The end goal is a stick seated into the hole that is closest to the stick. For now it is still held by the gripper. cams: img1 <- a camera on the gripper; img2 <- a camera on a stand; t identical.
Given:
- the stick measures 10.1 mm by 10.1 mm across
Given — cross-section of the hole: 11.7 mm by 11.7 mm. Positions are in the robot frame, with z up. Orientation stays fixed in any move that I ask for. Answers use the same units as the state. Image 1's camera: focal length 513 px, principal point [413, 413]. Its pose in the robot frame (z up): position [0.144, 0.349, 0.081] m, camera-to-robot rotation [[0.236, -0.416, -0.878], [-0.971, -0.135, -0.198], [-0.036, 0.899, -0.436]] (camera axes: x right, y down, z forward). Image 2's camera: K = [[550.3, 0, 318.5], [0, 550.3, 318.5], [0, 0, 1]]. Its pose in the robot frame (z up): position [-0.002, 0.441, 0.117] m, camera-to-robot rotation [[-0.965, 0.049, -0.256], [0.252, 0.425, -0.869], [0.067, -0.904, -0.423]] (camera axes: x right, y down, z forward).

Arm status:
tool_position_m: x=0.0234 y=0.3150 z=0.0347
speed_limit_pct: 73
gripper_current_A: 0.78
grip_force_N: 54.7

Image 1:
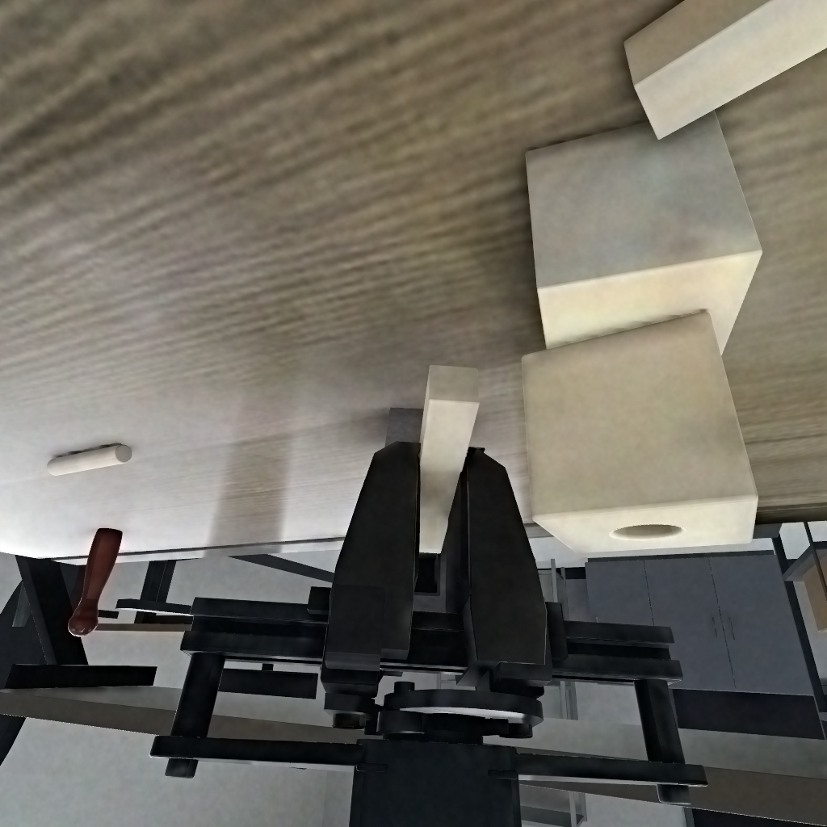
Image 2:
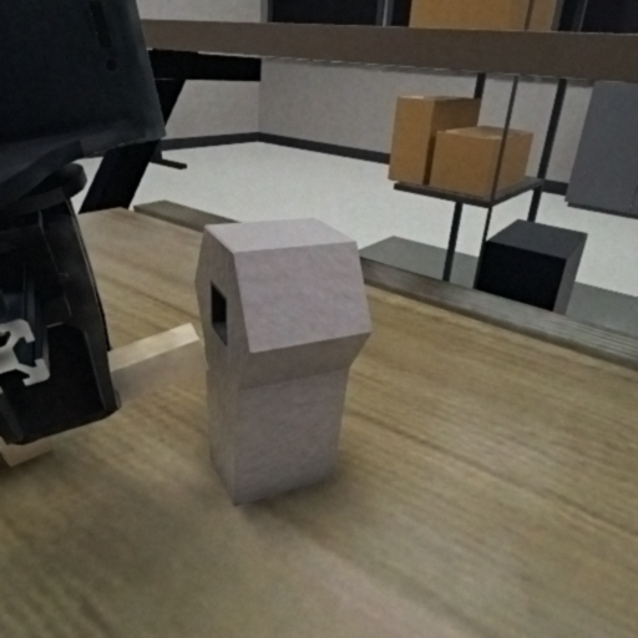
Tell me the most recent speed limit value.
73%
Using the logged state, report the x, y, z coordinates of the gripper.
x=0.0234 y=0.3150 z=0.0347
